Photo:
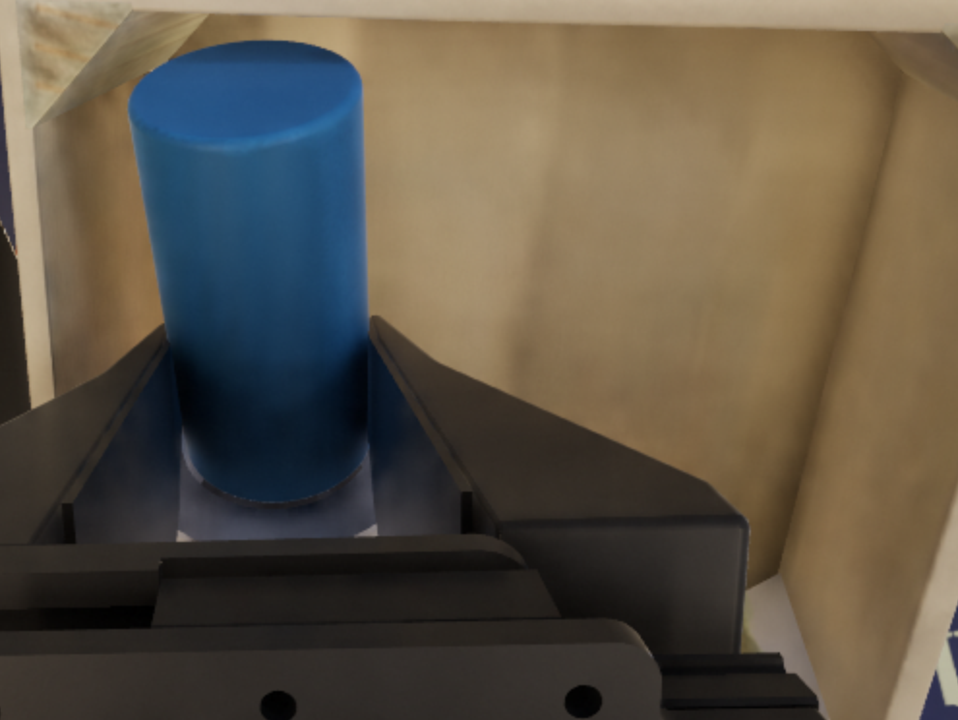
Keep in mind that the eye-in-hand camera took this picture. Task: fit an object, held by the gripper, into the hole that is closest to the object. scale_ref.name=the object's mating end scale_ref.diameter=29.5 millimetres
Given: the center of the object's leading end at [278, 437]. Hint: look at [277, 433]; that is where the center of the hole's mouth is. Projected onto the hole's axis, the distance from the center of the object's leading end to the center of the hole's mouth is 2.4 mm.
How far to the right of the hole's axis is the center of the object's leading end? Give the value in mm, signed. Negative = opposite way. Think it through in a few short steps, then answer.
Leading end at [278, 437], hole at [277, 433]
Gap along the axis ≈ 2.4 mm
Pushed straight in, it lands at [280, 447]
Its miss has a component of 1.5 px right
Scale that way ≈ 6.2 px/mm
Offset = 1.5 / 6.2 = 0.2 mm
So: 0.2

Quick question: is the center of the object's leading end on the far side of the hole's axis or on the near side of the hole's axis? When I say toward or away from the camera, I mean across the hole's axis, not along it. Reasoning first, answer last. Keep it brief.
Leading end at [278, 437], hole at [277, 433]
Gap along the axis ≈ 2.4 mm
Pushed straight in, it lands at [280, 447]
Its miss has a component of 14.0 px to the near side
Scale that way ≈ 4.56 px/mm
Offset = 14.0 / 4.56 = 3.1 mm
So: near side

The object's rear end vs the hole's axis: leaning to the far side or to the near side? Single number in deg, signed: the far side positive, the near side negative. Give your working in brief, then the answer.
If it were straight, the object would be seen about 43° from end-on
It's seen about 47° from end-on
Its rear end leans 47 - 43 = 4° to the far side, so its leading end points to the near side
So: 4
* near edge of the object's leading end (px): [286, 505]
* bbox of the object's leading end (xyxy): [187, 377, 372, 506]
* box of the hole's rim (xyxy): [182, 367, 373, 508]
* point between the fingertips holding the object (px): [278, 358]
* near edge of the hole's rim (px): [285, 508]
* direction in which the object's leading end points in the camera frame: [0.10, 0.78, 0.62]
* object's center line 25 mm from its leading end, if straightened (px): [266, 318]
